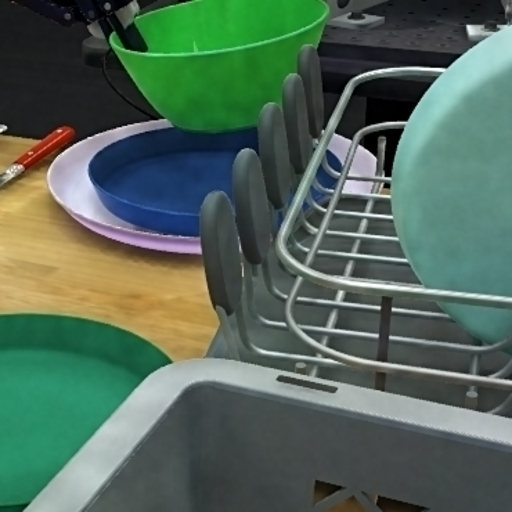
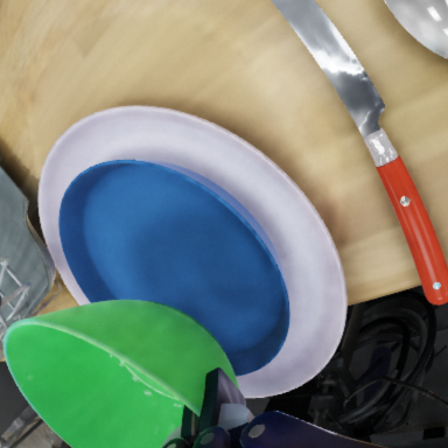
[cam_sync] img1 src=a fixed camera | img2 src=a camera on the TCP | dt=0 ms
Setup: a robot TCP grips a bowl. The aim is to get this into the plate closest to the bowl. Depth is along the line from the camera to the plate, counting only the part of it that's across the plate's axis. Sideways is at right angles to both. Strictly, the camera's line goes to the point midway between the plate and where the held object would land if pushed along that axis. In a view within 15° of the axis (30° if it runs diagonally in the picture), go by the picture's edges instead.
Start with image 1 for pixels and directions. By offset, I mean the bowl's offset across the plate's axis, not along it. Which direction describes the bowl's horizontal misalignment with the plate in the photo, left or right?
Right

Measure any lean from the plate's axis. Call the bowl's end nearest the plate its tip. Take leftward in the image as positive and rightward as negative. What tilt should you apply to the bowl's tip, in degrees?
7°

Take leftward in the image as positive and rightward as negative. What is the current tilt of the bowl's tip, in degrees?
-7°

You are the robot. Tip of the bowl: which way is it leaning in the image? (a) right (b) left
a

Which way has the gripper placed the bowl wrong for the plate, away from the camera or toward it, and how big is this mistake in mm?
Away from the camera, 33.2 mm.
